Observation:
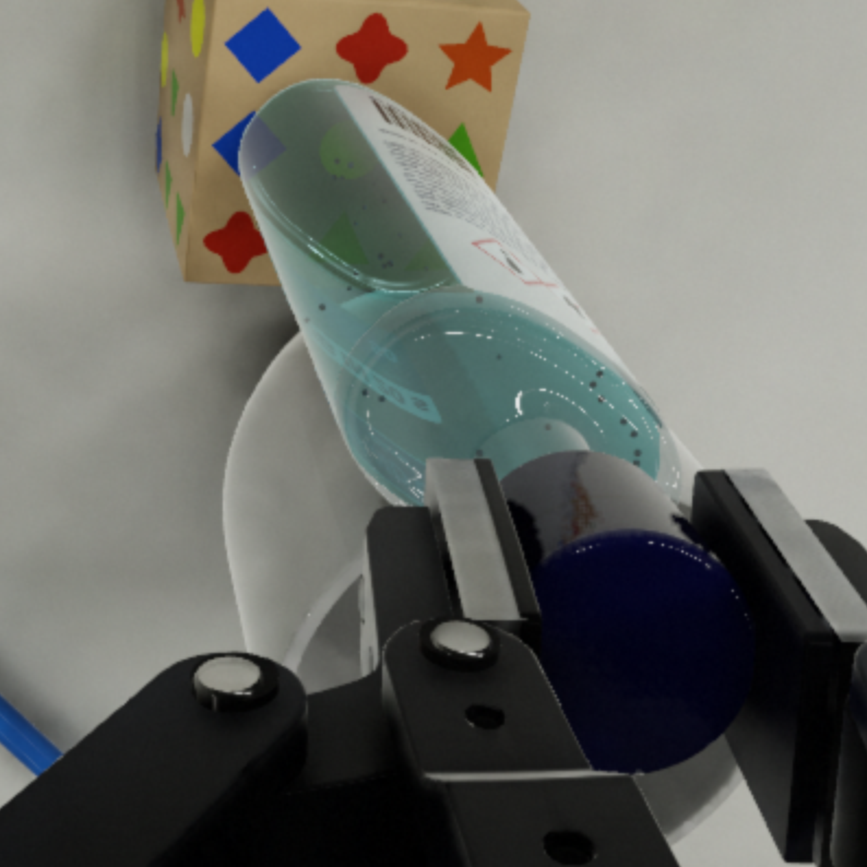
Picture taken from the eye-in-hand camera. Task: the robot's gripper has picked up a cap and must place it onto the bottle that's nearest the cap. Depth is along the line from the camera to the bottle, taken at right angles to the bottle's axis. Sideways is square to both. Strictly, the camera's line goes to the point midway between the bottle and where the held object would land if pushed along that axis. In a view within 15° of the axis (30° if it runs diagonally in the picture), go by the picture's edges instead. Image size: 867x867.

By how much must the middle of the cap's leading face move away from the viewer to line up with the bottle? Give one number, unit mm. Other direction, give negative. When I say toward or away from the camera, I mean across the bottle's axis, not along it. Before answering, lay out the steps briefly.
Leading end at (574,553), bottle at (530,473)
Gap along the axis ≈ 16.1 mm
Pushed straight on, it lands at (527,473)
Its miss has a component of 2.0 px toward the viewer
Scale that way ≈ 6.72 px/mm
Offset = 2.0 / 6.72 = 0.3 mm
=> +0.3
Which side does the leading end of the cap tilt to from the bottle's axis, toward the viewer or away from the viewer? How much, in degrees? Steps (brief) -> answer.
Leading end at (574,553)
20 mm back along its center line: (613,629)
If it were straight, that would be at (645,674)
The difference has a component of 47.3 px toward the viewer
At about 7.6 px/mm, that's 47.3 / 7.6 = 6.2 mm
Its back end leans asin(6.2 / 20) = 18° that way, so its leading end points away from the viewer
=> Away, 18°
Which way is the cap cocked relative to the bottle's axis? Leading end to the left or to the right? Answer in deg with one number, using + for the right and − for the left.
+1
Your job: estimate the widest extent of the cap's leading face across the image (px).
218 px
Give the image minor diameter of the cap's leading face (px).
204 px
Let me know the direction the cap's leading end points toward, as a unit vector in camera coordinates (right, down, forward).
[0.01, -0.17, 0.99]
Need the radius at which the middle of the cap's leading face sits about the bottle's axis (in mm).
0.4 mm
